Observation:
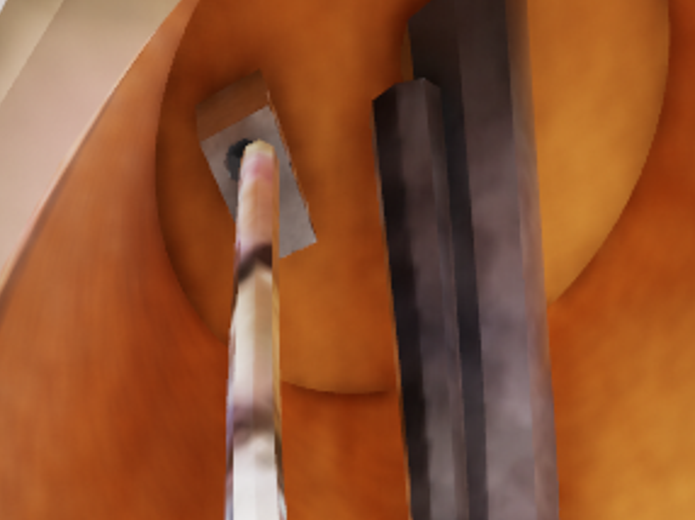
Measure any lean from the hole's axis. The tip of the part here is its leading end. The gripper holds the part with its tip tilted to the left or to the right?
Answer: The tip is tilted to the right.

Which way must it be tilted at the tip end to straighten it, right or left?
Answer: left

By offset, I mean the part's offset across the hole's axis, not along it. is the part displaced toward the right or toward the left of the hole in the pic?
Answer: toward the right

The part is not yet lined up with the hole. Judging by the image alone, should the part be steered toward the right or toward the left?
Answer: Toward the left

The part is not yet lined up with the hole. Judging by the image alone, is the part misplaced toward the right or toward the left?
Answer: Toward the right
